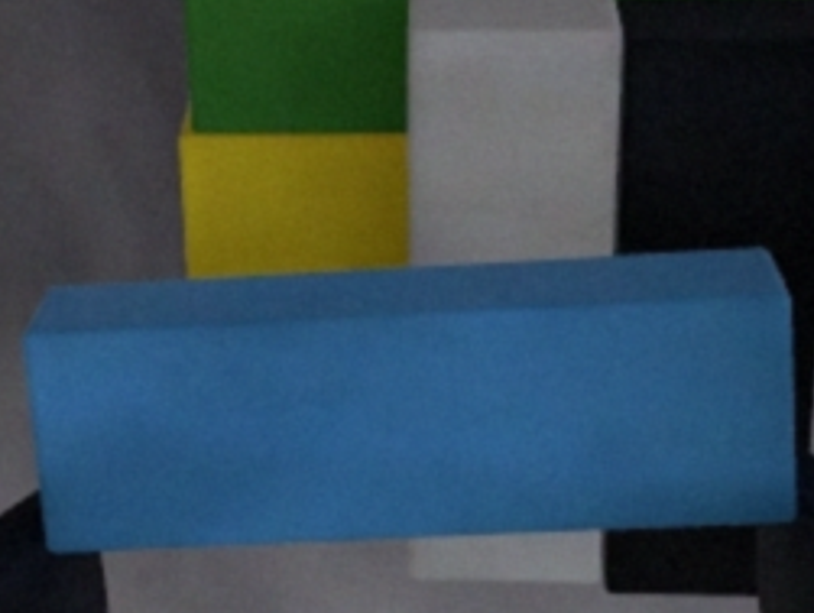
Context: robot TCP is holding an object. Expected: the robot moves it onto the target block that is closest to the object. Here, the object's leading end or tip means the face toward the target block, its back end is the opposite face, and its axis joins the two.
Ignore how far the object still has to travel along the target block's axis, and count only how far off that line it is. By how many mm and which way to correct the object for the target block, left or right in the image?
9.6 mm left

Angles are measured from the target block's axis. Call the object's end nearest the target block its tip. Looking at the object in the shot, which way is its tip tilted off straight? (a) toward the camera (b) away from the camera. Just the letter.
b

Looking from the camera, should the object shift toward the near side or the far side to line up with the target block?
Far side

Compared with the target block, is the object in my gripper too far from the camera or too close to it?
It's too close to the camera.

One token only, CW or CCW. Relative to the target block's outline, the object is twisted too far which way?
CCW
